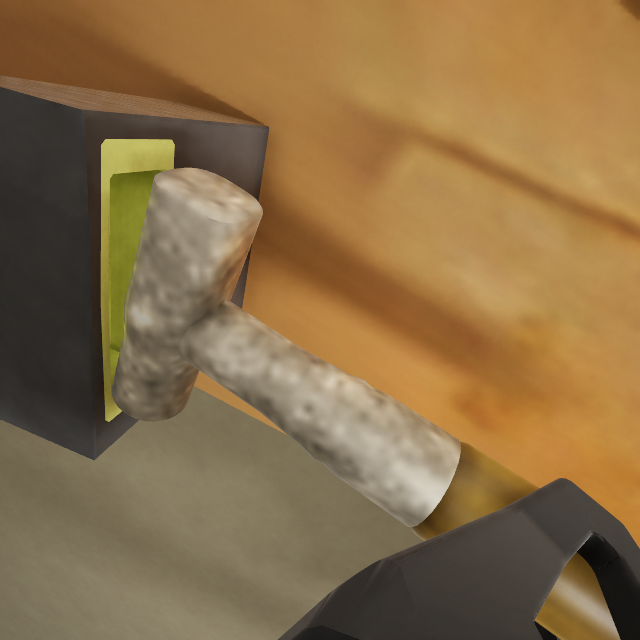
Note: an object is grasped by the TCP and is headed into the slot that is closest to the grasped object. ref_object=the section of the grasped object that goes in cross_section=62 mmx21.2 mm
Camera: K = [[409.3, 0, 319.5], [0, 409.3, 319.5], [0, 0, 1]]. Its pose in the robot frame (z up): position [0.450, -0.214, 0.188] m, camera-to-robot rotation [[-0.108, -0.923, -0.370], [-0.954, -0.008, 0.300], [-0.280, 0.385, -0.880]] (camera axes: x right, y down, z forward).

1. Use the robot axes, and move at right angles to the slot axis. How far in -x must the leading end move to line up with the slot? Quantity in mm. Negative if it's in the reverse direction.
7.6
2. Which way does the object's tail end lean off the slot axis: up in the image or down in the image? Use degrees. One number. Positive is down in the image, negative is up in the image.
13.8
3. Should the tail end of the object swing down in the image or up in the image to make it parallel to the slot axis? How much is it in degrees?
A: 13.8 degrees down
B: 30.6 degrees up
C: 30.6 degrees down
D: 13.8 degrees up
D
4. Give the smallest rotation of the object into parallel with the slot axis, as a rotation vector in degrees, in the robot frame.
[4, -1, 14]
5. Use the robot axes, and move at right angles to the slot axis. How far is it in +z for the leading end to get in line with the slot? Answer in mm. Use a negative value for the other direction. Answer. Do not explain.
-11.2
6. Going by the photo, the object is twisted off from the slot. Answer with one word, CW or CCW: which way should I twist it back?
CW
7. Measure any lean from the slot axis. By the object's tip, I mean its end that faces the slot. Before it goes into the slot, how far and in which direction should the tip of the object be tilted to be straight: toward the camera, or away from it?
3.5° away from the camera
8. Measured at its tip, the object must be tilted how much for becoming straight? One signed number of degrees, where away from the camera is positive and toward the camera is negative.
+3.5°
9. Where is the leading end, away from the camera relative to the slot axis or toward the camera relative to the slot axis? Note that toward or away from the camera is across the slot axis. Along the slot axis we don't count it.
toward
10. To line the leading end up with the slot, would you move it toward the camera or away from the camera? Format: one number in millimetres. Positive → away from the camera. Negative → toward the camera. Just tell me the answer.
13.8
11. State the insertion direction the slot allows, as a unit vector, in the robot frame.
[0.33, 0.94, 0.00]
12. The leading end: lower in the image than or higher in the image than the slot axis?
higher
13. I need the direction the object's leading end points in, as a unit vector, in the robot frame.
[0.55, 0.84, -0.07]
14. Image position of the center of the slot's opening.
[138, 289]
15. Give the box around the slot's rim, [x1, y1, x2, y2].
[107, 168, 169, 401]
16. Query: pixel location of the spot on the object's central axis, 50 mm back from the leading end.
[315, 402]
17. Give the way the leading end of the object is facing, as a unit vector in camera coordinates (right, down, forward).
[-0.84, -0.54, 0.11]
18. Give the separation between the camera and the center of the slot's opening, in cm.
12.4 cm
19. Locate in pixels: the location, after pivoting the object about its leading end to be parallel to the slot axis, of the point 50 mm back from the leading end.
[337, 354]
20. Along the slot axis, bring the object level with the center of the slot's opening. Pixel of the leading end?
[108, 274]
